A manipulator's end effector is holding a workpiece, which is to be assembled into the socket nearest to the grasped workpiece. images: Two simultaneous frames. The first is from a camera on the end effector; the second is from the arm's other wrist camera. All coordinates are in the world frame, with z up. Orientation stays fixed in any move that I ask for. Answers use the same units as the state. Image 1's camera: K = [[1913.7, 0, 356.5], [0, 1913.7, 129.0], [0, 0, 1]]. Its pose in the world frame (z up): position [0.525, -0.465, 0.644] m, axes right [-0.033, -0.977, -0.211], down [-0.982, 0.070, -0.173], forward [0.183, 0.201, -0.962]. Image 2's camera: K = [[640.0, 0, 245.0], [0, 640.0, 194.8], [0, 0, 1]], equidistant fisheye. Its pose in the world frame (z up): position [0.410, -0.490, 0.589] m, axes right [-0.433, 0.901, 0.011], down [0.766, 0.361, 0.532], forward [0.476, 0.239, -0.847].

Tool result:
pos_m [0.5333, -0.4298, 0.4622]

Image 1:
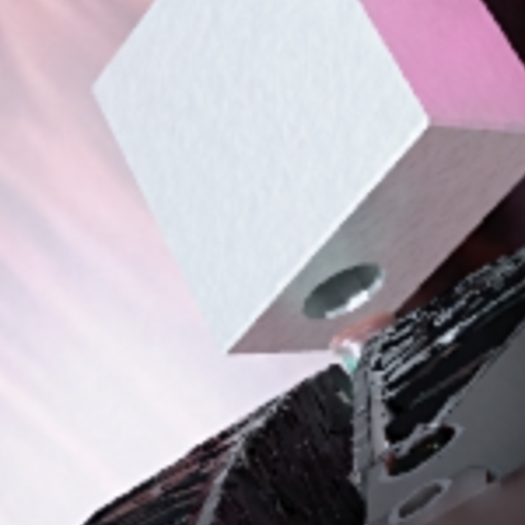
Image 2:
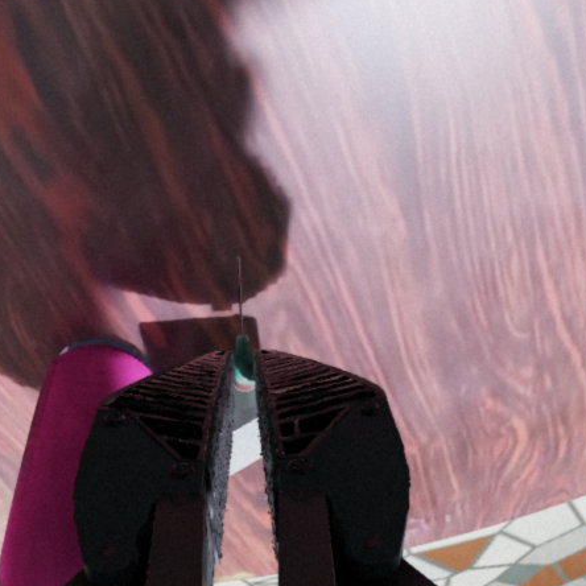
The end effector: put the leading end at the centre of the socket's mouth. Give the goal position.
[0.5367, -0.4288, 0.4643]
